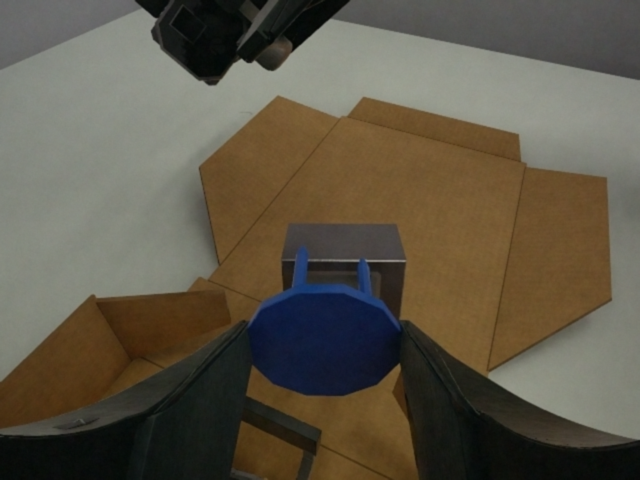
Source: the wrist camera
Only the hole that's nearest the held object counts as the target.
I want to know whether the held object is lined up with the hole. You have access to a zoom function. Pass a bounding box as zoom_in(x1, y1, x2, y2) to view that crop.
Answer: zoom_in(200, 140, 440, 380)
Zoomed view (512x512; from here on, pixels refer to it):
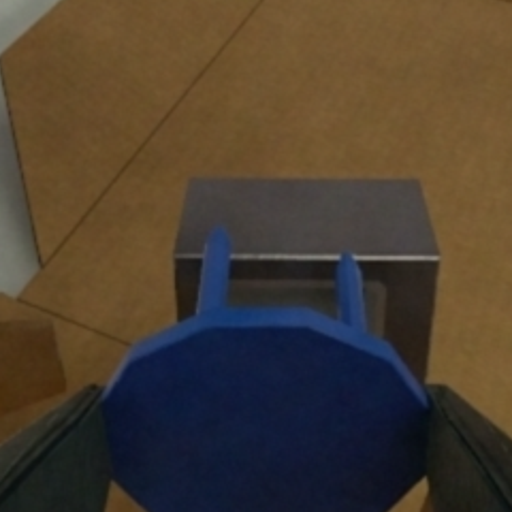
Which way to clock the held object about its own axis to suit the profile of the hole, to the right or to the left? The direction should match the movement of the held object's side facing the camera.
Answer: Left
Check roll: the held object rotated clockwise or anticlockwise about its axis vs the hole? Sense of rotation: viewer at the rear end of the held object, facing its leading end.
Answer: Clockwise
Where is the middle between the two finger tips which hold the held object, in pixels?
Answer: [261, 378]
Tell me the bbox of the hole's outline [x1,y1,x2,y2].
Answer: [212, 286, 377, 414]
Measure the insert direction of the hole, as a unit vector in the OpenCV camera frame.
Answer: [0.03, -0.49, 0.87]
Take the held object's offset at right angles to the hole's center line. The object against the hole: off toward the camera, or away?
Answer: toward the camera
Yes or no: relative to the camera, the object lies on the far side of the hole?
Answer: No
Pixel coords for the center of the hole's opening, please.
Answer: [293, 353]
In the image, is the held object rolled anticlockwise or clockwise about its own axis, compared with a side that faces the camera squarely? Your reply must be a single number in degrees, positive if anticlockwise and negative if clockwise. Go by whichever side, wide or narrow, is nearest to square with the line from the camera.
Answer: -12
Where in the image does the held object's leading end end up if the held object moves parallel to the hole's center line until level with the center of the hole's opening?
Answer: [268, 269]
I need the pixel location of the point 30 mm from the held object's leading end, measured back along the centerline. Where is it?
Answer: [264, 409]
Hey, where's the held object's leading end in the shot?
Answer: [268, 291]
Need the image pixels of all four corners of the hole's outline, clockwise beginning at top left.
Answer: [212, 286], [377, 288], [368, 414], [217, 412]
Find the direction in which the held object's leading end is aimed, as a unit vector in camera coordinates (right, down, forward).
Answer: [0.03, -0.58, 0.81]
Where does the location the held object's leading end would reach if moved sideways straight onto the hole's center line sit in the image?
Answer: [294, 376]
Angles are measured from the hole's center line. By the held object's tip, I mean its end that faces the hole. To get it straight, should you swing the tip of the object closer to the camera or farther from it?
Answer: farther
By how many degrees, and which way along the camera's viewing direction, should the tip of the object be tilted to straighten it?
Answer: 6° away from the camera
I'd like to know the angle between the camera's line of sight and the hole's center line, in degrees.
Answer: 38 degrees
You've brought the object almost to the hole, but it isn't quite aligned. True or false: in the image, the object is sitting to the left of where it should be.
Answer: True
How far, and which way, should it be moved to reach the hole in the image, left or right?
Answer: 5.3 mm right
